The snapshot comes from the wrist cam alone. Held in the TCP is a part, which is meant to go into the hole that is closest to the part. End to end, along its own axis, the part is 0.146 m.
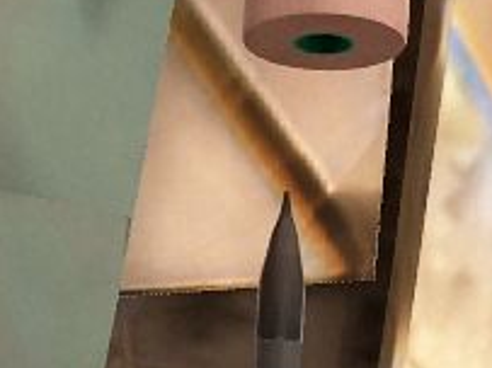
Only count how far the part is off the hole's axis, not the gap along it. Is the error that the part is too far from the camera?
Yes
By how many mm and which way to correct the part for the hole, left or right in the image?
4.5 mm right
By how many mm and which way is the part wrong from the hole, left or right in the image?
4.5 mm left
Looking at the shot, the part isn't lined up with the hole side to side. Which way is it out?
Left
